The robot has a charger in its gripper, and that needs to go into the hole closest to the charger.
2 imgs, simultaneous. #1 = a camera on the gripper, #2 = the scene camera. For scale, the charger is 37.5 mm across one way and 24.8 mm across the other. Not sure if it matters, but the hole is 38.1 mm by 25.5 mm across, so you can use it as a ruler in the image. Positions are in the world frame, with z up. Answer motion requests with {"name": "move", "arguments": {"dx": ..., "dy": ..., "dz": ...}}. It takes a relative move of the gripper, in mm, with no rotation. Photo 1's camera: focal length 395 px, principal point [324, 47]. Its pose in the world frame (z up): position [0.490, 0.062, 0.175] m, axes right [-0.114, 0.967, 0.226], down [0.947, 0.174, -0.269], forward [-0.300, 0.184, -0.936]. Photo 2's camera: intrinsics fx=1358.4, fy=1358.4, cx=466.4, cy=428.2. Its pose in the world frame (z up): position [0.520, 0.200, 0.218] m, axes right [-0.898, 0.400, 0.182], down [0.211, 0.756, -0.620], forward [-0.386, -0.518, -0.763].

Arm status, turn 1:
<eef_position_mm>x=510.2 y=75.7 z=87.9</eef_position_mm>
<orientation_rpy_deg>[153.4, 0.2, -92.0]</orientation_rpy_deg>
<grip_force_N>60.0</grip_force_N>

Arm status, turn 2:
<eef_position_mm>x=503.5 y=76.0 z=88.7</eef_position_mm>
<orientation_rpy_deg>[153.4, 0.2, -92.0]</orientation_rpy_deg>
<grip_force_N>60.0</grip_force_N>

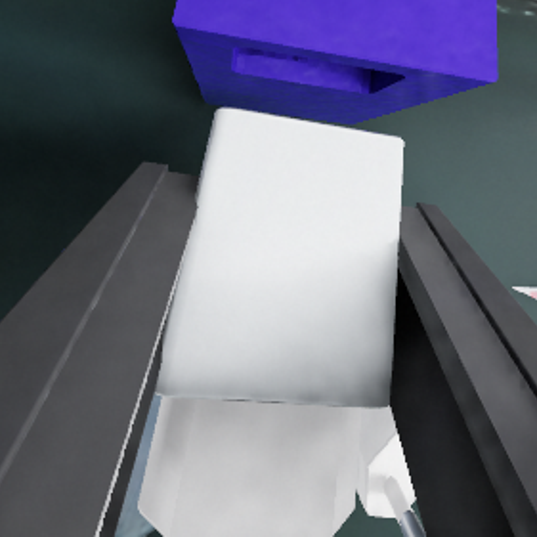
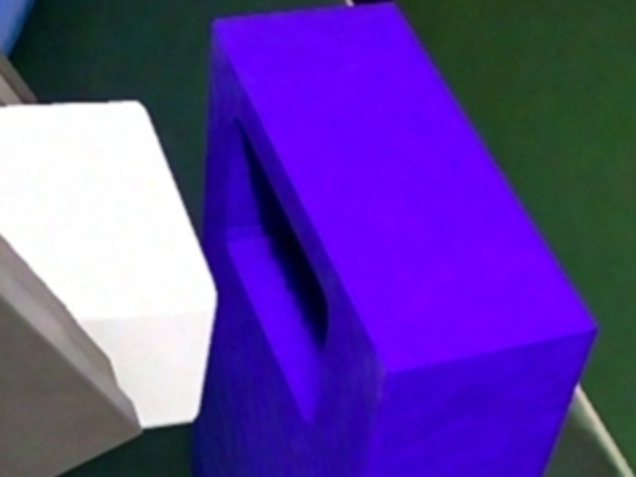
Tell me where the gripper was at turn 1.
x=510.2 y=75.7 z=87.9
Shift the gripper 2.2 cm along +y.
{"name": "move", "arguments": {"dx": 0.0, "dy": 22.0, "dz": 0.0}}
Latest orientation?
[153.4, 0.2, -92.0]
